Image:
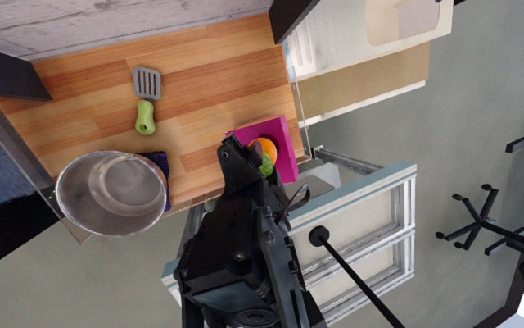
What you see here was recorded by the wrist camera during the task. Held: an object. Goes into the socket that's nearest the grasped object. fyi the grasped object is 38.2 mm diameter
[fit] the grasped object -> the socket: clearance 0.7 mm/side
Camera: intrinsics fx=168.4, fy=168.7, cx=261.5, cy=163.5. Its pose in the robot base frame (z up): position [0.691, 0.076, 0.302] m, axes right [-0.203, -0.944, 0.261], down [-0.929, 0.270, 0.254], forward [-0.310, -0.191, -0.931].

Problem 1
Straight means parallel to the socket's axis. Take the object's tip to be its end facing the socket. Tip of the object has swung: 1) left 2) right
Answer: 1
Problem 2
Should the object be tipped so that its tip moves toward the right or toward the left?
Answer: Its tip should move toward the right.
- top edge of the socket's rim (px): (265, 133)
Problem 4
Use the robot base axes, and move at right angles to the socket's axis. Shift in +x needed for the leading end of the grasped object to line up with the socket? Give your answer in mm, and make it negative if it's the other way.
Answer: 0.1
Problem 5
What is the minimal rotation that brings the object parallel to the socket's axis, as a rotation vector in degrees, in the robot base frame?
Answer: [-11, 9, -6]
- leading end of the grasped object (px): (261, 150)
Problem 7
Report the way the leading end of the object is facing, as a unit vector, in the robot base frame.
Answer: [0.19, -0.35, -0.92]
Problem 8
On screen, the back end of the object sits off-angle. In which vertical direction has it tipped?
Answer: Down
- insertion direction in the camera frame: [0.28, -0.36, 0.89]
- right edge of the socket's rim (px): (279, 148)
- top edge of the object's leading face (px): (261, 137)
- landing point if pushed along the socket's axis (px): (264, 147)
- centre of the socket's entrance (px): (265, 147)
